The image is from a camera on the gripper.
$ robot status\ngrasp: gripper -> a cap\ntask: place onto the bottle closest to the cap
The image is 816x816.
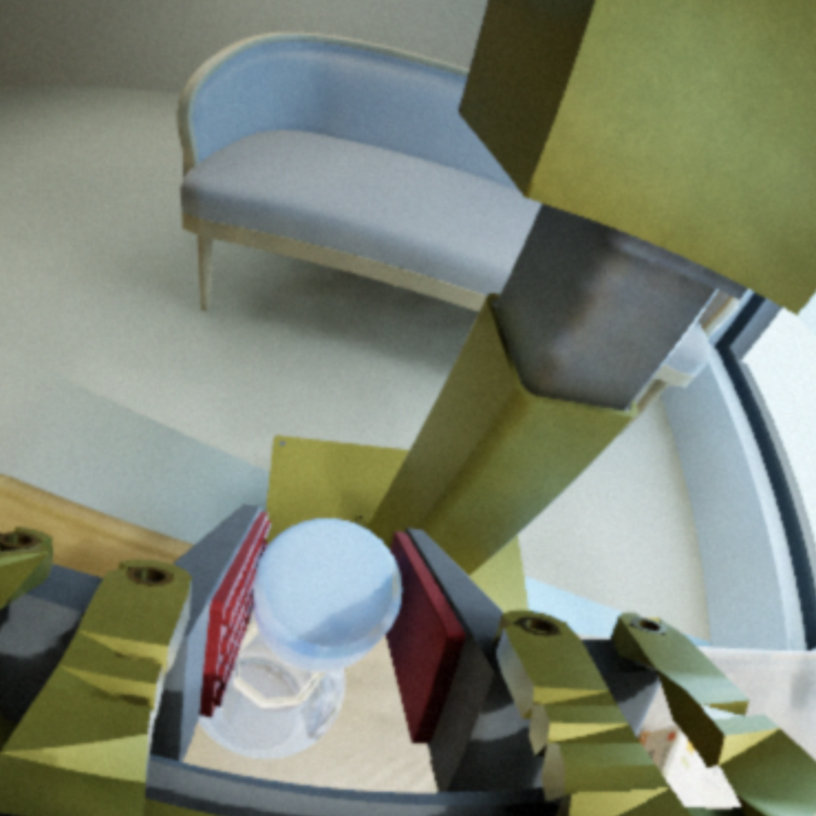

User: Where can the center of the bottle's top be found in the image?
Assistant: [279, 658]

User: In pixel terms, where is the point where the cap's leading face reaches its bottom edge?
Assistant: [321, 672]

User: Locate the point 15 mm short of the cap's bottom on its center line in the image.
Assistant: [326, 593]

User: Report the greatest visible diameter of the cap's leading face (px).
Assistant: 129

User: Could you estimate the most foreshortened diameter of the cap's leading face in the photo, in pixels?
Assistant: 122

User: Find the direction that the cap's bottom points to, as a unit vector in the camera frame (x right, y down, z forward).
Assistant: [-0.03, 0.60, 0.80]

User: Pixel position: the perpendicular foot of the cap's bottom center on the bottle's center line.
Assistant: [285, 647]

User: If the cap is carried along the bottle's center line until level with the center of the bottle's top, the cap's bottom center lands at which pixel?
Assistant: [310, 625]

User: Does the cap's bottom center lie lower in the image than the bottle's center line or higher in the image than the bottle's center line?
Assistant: Higher

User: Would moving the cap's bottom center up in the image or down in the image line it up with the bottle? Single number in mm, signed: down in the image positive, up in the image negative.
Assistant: 10

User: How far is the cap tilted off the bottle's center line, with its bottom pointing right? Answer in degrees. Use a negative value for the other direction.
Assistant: 4.8

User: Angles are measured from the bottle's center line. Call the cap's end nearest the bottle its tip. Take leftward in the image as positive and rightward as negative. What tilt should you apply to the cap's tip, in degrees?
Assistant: 4.8°

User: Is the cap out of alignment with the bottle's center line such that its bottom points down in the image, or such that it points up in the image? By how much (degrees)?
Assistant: 1.1 deg up

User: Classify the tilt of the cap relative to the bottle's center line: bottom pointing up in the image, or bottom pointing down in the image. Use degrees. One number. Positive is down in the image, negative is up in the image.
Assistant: -1.1
